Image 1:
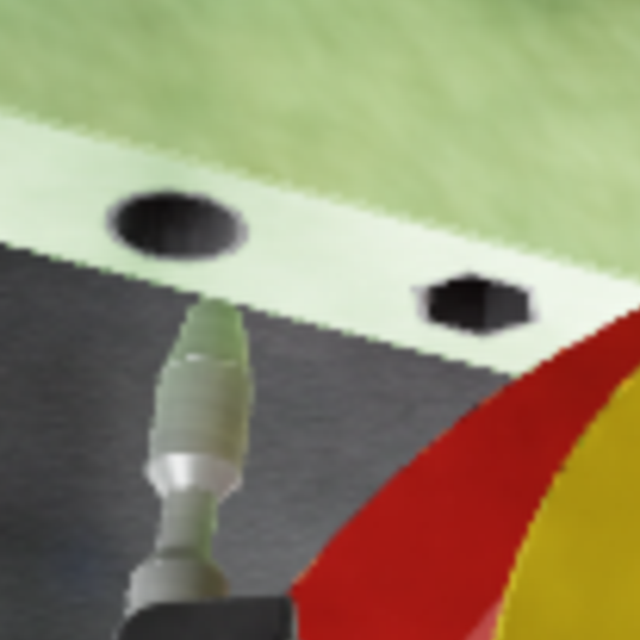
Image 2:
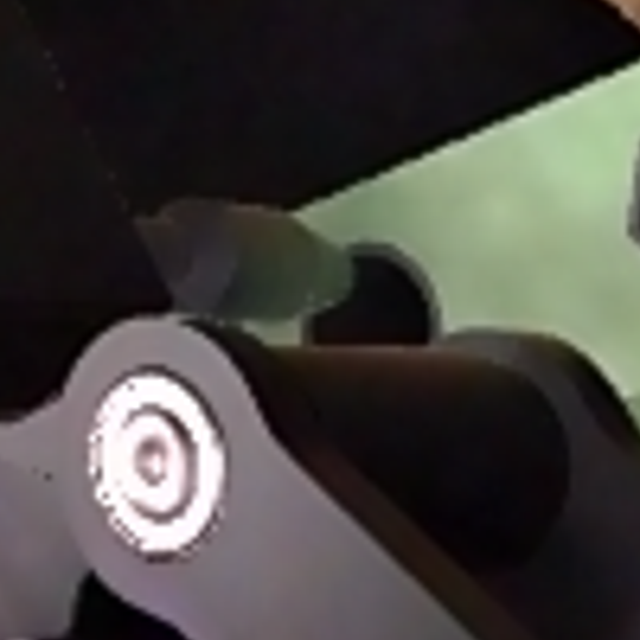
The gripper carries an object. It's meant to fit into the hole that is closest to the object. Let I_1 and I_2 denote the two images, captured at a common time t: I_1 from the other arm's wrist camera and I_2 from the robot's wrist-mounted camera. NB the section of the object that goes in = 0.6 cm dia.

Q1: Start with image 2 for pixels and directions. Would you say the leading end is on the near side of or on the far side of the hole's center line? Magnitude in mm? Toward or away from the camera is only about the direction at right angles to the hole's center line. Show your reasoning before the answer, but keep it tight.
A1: Image 2: leading end at (333, 274), hole at (369, 328)
Image 1: leading end at (215, 308), hole at (176, 226)
Let g be the gap along the axis, d the offset away from image 2's camera, and s the offset downward in image 2
s ≈ -2.7 mm
In image 2 it looks 2.0 mm out along the axis: 0.6 g + 0.8 d + 0.01 s = 2.0
In image 1 it looks 4.9 mm out along the axis: 0.87 g - 0.31 d + 0.38 s = 4.9
Solving: g = 6.1 mm, d = -2.0 mm
So: near side, 2.0 mm
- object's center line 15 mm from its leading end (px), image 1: (187, 523)
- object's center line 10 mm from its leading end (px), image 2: (211, 259)
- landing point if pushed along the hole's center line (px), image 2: (402, 284)
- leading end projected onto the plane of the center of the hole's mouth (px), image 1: (226, 226)
